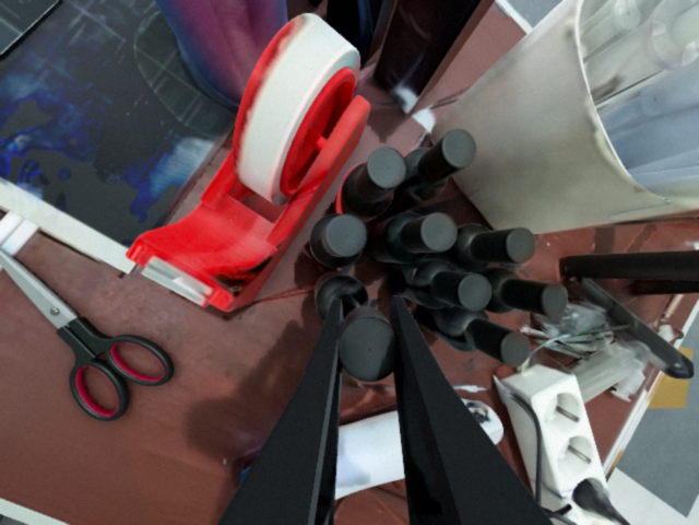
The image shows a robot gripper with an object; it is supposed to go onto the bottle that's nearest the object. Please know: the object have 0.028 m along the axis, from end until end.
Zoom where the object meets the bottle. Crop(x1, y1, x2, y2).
crop(300, 290, 410, 400)
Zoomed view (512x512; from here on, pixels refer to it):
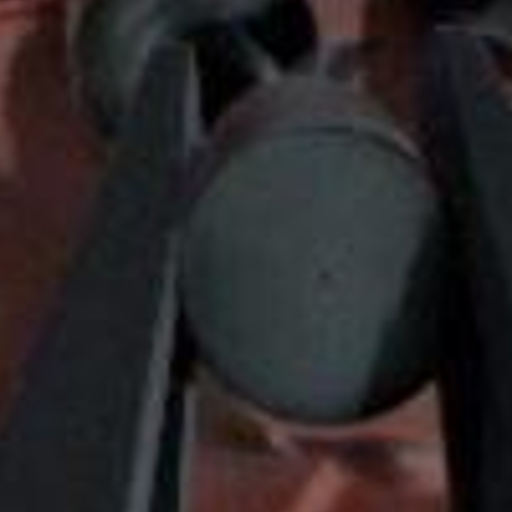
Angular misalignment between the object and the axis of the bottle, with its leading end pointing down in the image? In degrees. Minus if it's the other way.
+5
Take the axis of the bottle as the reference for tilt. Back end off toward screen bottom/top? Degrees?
Toward screen top, 5°
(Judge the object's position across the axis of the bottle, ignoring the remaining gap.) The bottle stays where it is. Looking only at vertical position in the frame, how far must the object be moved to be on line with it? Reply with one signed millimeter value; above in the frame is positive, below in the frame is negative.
+3 mm
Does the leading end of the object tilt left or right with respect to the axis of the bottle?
right
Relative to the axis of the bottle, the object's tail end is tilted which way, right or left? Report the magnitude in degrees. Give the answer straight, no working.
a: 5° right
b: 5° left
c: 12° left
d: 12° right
c
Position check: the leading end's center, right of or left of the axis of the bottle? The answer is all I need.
right
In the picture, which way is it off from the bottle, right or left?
right
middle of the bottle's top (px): (243, 119)
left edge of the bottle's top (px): (201, 121)
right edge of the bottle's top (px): (284, 117)
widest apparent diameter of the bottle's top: 85 px
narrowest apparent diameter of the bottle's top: 80 px
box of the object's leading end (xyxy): [199, 73, 412, 288]
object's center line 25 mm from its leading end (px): (321, 263)
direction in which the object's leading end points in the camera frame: [0.03, 0.06, 1.00]
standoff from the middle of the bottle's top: 11 mm
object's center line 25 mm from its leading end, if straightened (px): (391, 292)
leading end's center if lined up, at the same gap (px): (265, 151)
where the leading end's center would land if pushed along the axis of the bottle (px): (279, 145)
